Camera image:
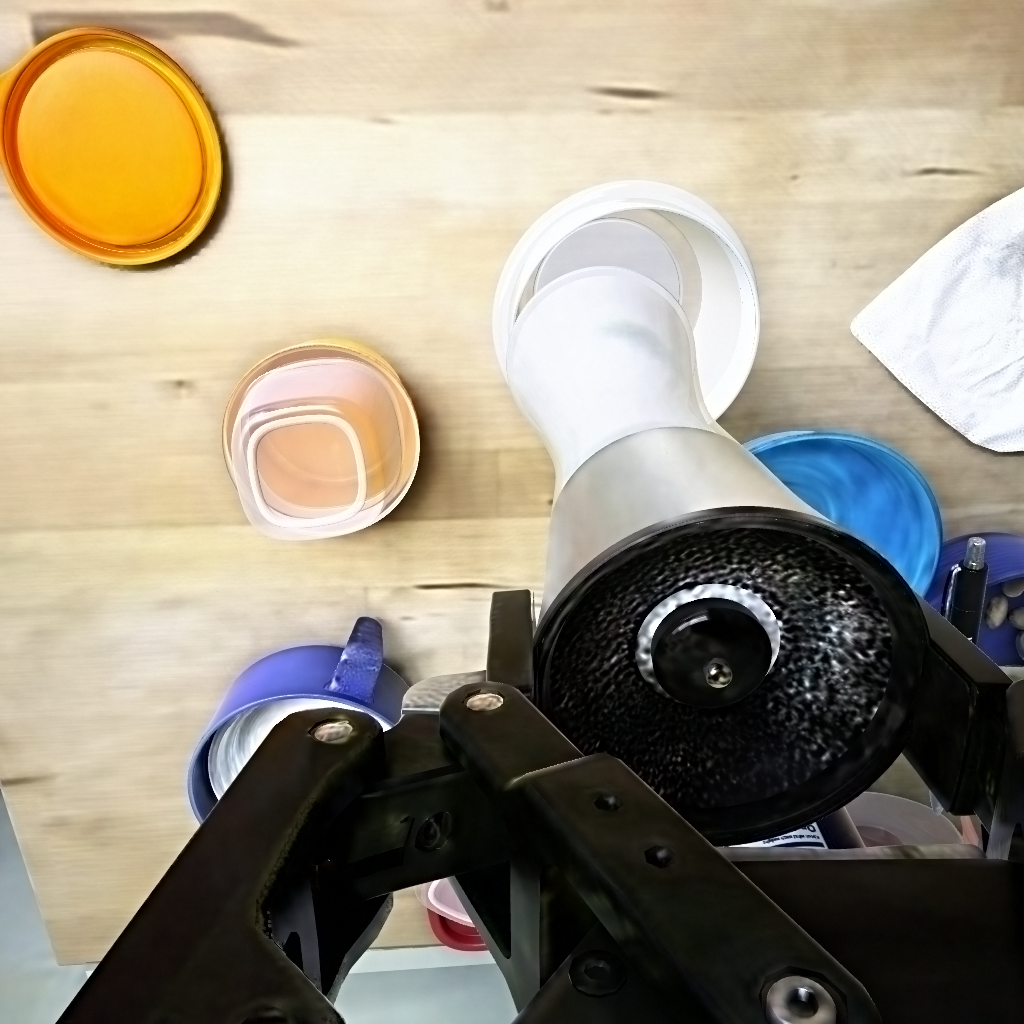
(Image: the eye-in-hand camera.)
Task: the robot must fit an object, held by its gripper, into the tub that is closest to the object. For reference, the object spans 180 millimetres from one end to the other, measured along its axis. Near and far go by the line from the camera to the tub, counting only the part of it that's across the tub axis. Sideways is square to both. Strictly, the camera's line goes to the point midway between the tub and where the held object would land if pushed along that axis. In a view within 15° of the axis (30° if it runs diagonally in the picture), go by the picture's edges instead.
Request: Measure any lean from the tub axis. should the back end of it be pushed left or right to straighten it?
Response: right
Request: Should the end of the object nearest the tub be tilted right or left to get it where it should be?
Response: left
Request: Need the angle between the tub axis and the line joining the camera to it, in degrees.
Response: 17.7°
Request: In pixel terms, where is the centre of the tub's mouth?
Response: (636, 337)
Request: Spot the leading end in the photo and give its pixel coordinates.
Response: (600, 361)
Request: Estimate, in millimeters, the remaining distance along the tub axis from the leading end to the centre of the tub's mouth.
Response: 9.5 mm
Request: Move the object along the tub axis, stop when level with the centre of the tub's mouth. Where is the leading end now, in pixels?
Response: (596, 353)
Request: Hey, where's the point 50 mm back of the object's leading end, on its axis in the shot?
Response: (619, 411)
